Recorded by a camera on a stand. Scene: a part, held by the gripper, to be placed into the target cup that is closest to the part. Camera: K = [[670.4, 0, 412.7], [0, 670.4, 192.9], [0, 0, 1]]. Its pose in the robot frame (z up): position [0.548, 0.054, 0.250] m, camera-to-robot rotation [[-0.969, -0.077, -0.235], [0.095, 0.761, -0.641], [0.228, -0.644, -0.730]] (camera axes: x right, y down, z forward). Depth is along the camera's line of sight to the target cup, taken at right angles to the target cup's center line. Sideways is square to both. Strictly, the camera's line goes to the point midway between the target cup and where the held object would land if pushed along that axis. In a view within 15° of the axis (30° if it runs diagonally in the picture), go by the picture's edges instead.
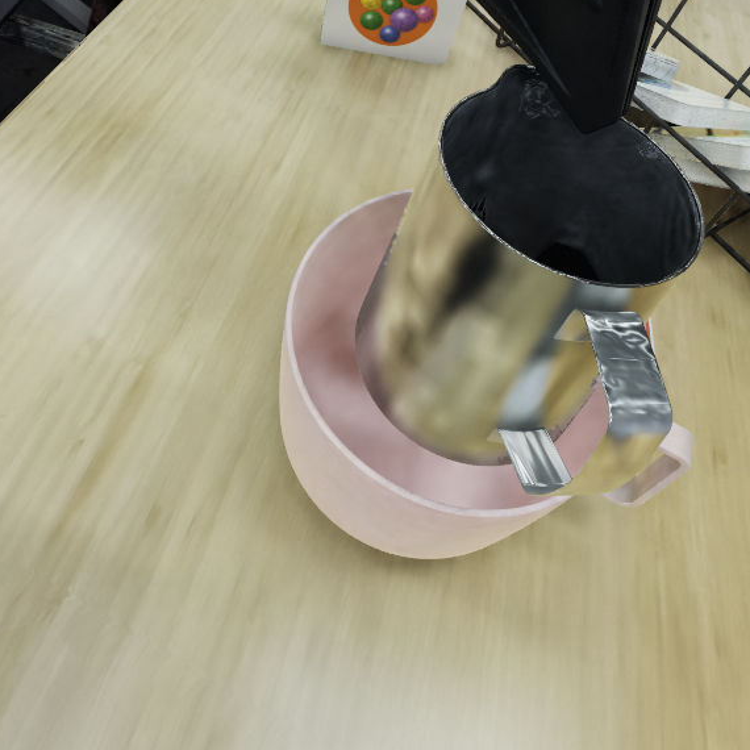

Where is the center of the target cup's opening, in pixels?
(467, 323)

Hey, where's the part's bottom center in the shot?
(467, 353)

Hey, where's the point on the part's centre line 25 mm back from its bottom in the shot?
(492, 310)

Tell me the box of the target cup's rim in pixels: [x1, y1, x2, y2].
[293, 191, 630, 509]

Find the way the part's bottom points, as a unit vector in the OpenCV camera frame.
[-0.25, 0.68, 0.69]

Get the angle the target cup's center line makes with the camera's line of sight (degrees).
35

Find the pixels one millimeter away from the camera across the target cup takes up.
2.4

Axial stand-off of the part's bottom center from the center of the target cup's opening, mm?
5 mm

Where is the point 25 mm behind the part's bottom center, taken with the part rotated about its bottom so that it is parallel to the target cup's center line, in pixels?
(491, 314)

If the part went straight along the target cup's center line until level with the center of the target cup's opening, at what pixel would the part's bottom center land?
(462, 361)

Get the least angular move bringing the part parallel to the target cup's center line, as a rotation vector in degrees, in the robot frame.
[-3, 1, 0]

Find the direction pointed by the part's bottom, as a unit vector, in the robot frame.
[0.03, 0.05, -1.00]

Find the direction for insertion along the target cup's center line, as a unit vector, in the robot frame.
[0.00, 0.00, -1.00]

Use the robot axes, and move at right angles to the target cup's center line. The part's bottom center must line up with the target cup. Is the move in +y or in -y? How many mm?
14 mm -y

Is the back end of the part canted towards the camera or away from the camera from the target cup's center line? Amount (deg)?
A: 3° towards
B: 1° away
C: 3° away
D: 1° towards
C

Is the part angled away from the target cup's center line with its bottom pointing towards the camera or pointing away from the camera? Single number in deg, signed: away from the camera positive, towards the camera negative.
-3

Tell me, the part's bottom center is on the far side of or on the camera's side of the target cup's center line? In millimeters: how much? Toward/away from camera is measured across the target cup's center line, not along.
14 mm to the camera's side

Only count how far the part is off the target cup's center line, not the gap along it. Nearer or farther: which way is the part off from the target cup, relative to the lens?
Nearer
